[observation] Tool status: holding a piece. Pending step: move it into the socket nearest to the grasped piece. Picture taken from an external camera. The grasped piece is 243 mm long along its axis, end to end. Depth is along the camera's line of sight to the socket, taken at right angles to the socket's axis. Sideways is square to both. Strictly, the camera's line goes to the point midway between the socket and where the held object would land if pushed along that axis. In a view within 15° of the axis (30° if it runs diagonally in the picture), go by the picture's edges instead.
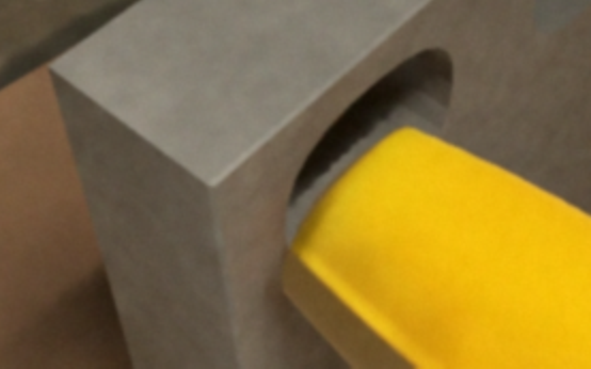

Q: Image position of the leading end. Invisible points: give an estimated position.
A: (333, 198)
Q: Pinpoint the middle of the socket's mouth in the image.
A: (374, 153)
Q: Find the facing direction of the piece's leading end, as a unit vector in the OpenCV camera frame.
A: [-0.80, -0.48, 0.35]
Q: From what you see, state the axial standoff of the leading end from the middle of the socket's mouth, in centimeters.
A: 0.3
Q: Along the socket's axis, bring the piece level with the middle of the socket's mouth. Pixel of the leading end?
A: (317, 186)
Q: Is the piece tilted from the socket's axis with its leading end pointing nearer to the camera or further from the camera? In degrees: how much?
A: 5 deg nearer
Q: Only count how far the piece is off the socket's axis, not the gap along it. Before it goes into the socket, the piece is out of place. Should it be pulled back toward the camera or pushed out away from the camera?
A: Pushed out
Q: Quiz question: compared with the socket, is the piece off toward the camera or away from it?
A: Toward it
